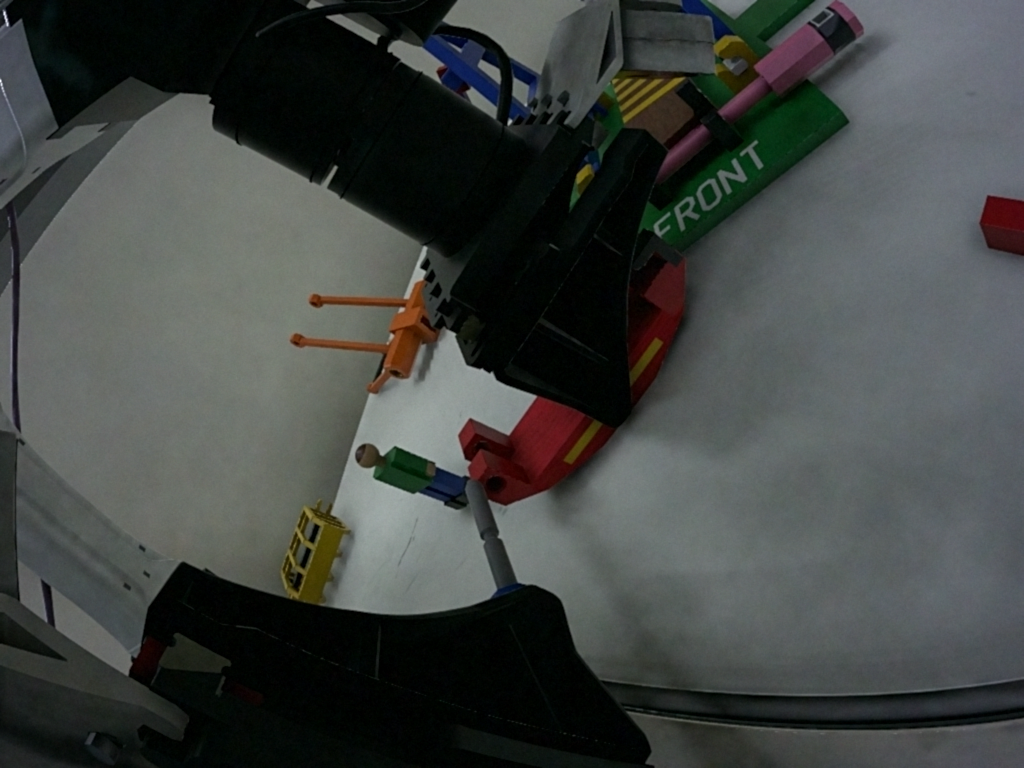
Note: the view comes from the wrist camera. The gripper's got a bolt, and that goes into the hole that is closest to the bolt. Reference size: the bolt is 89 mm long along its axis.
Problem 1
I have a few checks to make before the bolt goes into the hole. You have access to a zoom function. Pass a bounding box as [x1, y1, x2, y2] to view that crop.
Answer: [410, 410, 540, 540]
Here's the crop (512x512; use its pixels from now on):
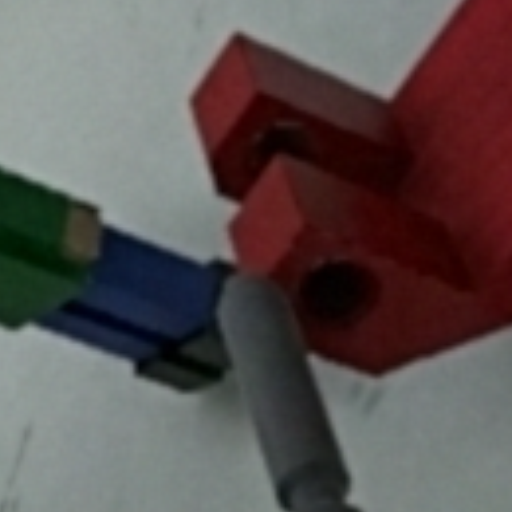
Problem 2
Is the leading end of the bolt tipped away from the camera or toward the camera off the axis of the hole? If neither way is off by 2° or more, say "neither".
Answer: neither
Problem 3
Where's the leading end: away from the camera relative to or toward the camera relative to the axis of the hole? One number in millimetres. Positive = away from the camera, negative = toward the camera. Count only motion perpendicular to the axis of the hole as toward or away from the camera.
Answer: -6
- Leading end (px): [246, 286]
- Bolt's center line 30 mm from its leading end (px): [304, 461]
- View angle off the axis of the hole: 37°
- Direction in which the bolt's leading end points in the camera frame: [-0.26, -0.45, 0.86]
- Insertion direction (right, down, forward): [-0.26, -0.45, 0.85]
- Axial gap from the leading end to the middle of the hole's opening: 29 mm
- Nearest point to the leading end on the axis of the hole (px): [339, 298]
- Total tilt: 0°
